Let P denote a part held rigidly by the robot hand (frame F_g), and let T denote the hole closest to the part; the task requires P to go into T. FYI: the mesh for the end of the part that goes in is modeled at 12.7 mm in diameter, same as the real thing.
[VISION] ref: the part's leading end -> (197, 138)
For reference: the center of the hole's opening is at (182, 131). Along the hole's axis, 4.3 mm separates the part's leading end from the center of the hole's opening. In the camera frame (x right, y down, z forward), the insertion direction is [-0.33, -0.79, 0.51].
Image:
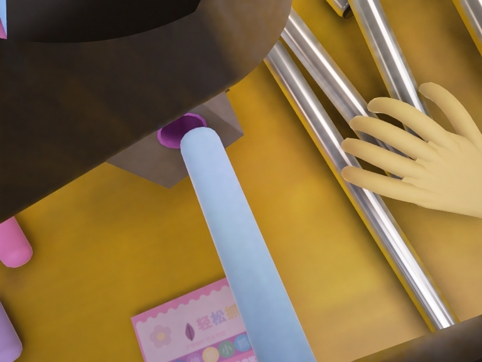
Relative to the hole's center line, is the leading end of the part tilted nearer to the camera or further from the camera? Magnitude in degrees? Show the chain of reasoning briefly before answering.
Leading end at (197, 138)
50 mm back along its center line: (257, 288)
If it were straight, that would be at (252, 287)
The difference has a component of 3.5 px further from the camera
At about 1.16 px/mm, that's 3.5 / 1.16 = 3.0 mm
Its rear end leans asin(3.0 / 50) = 3° that way, so its leading end points nearer to the camera
Answer: nearer, 3°
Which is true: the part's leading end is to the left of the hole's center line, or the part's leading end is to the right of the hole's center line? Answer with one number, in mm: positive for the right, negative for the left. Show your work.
Leading end at (197, 138), hole at (182, 131)
Gap along the axis ≈ 4.3 mm
Pushed straight in, it lands at (194, 128)
Its miss has a component of 12.0 px to the right
Scale that way ≈ 3.17 px/mm
Offset = 12.0 / 3.17 = 3.8 mm
Answer: 3.8
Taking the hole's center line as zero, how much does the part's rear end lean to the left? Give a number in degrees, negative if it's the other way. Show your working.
Leading end at (197, 138)
50 mm back along its center line: (257, 288)
If it were straight, that would be at (252, 287)
The difference has a component of 4.6 px to the right
At about 4.0 px/mm, that's 4.6 / 4.0 = 1.2 mm
Its rear end leans asin(1.2 / 50) = 1° that way, so its leading end points to the left
Answer: -1
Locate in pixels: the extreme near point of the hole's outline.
(176, 116)
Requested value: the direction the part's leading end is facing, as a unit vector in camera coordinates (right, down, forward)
[-0.36, -0.81, 0.46]
